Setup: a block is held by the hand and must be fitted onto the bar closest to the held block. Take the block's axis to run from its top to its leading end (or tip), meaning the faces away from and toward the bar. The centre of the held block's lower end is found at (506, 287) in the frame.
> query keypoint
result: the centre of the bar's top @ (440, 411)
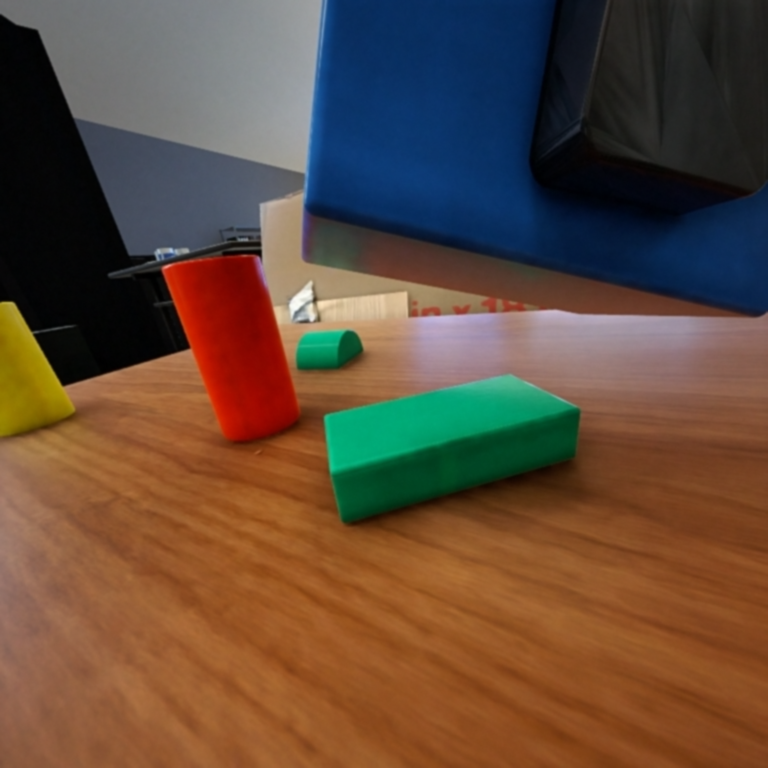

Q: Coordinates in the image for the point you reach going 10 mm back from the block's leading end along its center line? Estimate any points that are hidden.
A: (522, 215)
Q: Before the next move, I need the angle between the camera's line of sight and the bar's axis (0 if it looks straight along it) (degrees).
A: 63
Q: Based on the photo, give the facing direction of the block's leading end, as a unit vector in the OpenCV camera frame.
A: [-0.14, 0.97, 0.20]
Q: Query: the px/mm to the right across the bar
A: 3.9
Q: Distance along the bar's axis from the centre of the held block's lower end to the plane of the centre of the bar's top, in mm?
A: 31.9 mm
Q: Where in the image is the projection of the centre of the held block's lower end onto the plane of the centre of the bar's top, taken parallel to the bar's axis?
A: (505, 464)
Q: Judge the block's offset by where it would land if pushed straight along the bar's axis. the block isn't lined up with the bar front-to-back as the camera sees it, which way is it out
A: forward, toward the camera
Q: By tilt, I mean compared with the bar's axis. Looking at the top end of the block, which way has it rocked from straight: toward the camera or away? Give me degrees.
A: Away from the camera, 13°
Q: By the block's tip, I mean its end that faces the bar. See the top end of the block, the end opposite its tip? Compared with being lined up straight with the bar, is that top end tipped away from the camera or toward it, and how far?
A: Away from the camera, 13 degrees.
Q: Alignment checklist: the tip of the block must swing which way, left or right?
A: right
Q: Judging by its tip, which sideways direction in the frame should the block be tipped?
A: Right
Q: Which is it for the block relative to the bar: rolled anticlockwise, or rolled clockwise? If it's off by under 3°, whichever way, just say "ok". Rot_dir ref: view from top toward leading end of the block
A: ok
